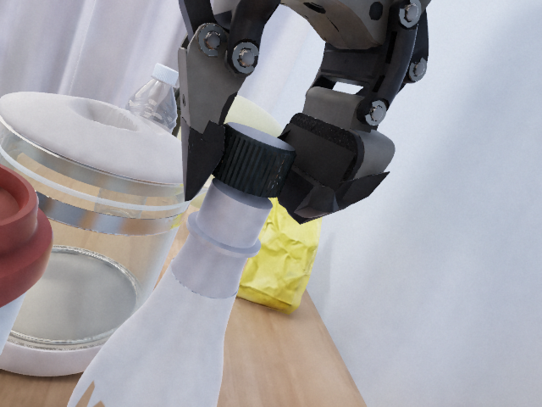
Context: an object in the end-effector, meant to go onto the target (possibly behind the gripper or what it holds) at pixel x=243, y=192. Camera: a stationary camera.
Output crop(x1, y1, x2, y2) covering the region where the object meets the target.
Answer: crop(150, 100, 280, 230)
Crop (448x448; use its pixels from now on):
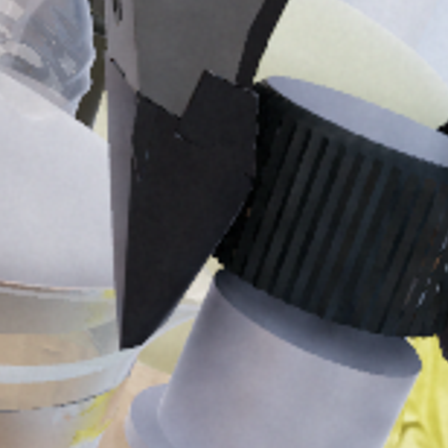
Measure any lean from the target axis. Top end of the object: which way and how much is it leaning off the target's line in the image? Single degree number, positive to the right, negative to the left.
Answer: -3°
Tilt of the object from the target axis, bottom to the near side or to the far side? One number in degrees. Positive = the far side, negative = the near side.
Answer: +1
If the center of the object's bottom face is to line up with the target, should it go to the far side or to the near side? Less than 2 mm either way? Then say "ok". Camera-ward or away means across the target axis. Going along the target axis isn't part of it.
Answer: Near side
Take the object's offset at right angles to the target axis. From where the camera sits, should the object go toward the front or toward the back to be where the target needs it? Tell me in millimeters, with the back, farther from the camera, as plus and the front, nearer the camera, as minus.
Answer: -7 mm
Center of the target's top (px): (320, 319)
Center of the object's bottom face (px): (324, 277)
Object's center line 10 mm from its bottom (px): (354, 200)
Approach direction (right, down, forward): [-0.42, 0.86, 0.27]
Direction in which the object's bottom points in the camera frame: [-0.37, 0.88, 0.30]
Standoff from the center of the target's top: 3 mm
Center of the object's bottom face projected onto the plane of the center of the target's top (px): (315, 298)
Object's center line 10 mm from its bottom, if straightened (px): (358, 202)
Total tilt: 3 degrees
